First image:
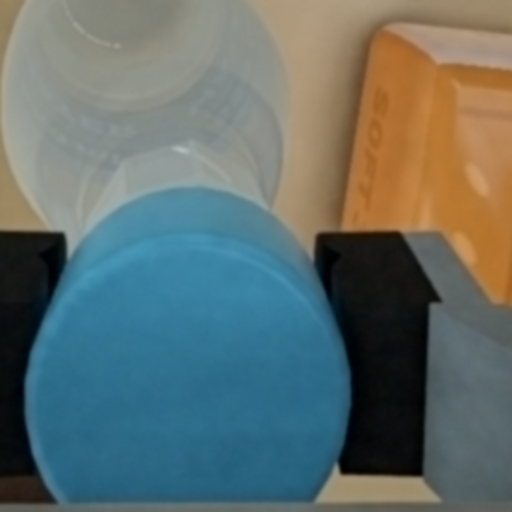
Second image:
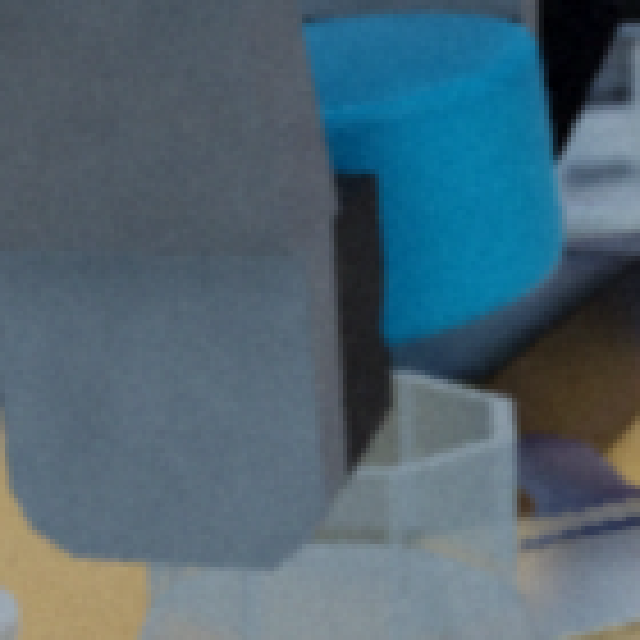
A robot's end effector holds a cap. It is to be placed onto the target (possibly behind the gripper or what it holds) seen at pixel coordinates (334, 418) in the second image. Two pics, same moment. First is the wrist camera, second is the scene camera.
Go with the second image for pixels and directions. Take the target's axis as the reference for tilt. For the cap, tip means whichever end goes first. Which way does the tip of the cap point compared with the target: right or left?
Right
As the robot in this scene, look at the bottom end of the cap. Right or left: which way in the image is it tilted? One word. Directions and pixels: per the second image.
right
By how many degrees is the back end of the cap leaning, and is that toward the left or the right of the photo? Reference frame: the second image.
8°, toward the left.
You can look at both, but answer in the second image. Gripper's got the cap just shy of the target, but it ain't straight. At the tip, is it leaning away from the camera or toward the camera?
Away
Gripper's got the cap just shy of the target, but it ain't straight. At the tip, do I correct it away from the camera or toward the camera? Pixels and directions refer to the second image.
Toward
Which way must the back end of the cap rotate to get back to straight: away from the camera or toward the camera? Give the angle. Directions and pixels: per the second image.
Away from the camera, 6°
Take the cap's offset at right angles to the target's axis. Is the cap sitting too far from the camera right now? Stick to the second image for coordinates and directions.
No
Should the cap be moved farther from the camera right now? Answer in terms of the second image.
Yes
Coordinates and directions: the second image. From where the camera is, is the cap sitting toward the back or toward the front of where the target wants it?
front
